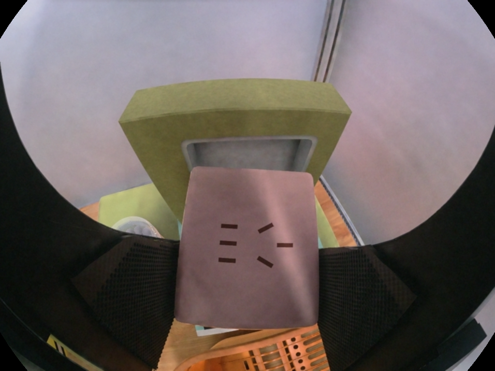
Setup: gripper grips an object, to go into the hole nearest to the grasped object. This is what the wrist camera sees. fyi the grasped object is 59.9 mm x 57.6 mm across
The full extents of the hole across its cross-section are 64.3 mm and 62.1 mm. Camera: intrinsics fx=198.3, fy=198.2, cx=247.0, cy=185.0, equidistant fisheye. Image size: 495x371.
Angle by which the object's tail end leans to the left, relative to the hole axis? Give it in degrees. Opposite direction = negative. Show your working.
Leading end at (250, 190)
50 mm back along its center line: (246, 277)
If it were straight, that would be at (258, 276)
The difference has a component of 12.1 px to the left
At about 1.95 px/mm, that's 12.1 / 1.95 = 6.2 mm
Its tail end leans asin(6.2 / 50) = 7° that way, so its leading end points to the right
Answer: 7
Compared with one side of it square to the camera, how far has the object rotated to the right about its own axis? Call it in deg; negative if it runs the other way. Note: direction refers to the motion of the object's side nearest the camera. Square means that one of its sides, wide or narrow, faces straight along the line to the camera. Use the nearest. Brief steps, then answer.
Across its leading end, its midline runs from (201, 188) to (297, 193)
Square to the camera, that would run from (202, 188) to (298, 192)
So it's rolled about 2° to the right
Answer: 2
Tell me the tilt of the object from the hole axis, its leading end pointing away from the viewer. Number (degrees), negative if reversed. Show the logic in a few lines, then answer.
If it were straight, the object would be seen about 59° from end-on
It's seen about 66° from end-on
Its tail end leans 66 - 59 = 7° away from the viewer, so its leading end points toward the viewer
Answer: -7
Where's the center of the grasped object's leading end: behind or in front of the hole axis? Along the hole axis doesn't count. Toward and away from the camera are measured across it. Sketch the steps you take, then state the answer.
Leading end at (250, 190), hole at (249, 176)
Gap along the axis ≈ 7.7 mm
Pushed straight in, it lands at (249, 180)
Its miss has a component of 3.4 px away from the viewer
Scale that way ≈ 0.93 px/mm
Offset = 3.4 / 0.93 = 3.7 mm
Answer: Behind
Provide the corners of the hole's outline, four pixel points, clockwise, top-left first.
(184, 143), (314, 139), (290, 198), (204, 203)
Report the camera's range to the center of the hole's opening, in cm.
11.9 cm
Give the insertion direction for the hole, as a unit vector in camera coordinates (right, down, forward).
[-0.08, -0.84, 0.54]
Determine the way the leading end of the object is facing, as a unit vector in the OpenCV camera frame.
[0.04, -0.90, 0.43]
